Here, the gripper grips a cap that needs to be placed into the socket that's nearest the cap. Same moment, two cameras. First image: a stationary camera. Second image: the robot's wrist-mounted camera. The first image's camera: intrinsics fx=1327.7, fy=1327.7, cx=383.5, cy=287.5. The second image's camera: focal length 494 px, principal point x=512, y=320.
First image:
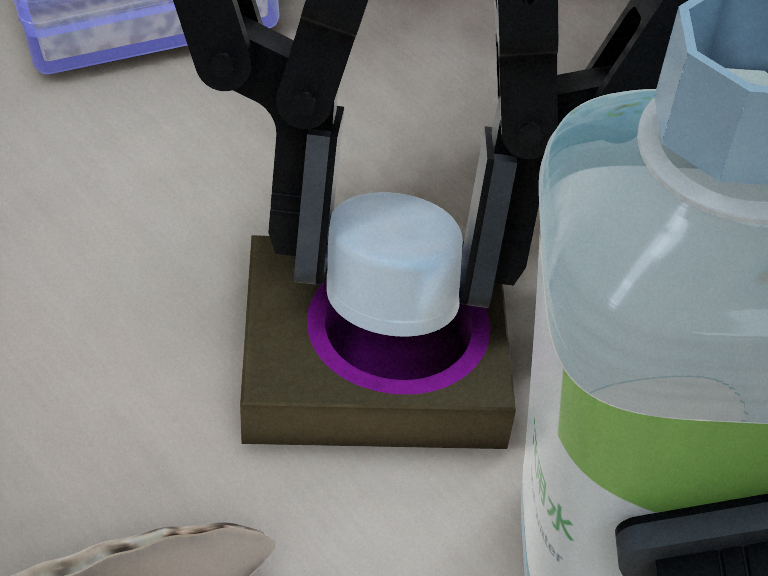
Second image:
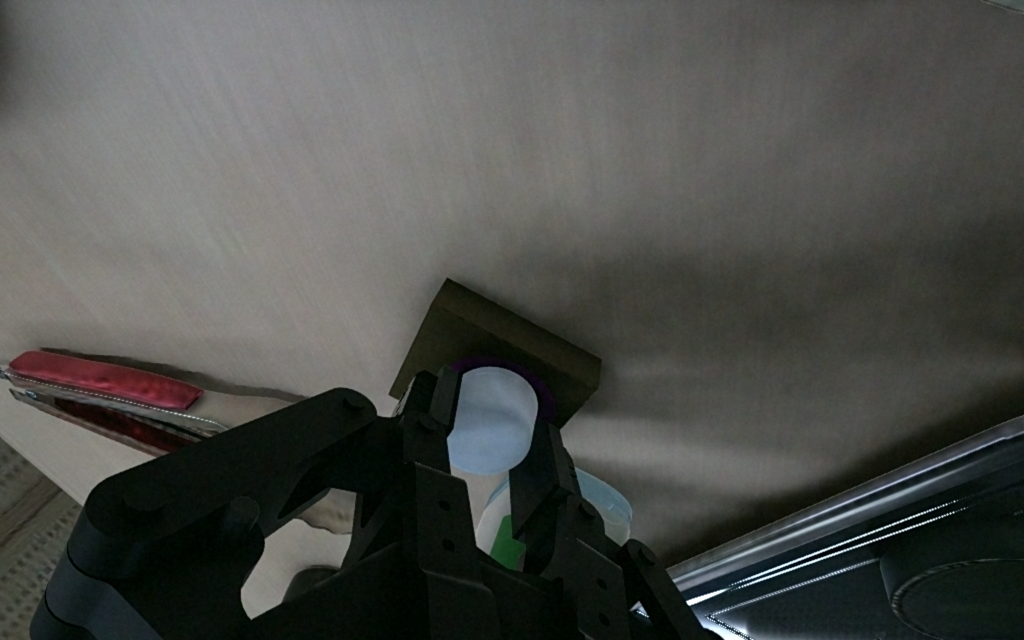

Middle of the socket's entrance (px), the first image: x=398, y=322
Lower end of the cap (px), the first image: x=392, y=295
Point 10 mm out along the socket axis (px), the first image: x=401, y=295
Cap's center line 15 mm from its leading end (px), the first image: x=400, y=244
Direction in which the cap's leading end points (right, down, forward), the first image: [-0.12, 0.81, 0.58]
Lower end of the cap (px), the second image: x=492, y=404
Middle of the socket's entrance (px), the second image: x=496, y=401
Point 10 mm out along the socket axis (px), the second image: x=489, y=422
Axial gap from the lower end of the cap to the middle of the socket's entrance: 5 mm
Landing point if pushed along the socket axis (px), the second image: x=496, y=393
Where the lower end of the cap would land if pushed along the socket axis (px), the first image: x=391, y=310
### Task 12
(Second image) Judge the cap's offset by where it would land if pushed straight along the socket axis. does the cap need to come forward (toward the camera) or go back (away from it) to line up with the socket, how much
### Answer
back, 4 mm
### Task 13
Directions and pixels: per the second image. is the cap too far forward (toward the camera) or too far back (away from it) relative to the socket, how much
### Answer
too far forward, 4 mm
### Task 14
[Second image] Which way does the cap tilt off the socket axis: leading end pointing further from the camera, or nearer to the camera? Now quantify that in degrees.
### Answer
Further, 11.8°
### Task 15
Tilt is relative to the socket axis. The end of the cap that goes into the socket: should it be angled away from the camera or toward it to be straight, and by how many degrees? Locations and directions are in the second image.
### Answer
Toward the camera, 11.8°
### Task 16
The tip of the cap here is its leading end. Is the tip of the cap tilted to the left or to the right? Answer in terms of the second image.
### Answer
The tip is tilted to the left.
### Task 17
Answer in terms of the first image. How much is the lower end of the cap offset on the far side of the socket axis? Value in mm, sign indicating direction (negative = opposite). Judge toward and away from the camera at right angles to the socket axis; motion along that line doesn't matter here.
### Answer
4
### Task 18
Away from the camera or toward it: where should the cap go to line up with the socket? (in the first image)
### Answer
Toward it
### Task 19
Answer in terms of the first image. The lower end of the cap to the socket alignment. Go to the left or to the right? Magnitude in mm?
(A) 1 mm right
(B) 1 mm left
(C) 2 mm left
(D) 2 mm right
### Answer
D
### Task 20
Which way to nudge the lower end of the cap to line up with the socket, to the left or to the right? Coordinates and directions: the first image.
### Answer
Right
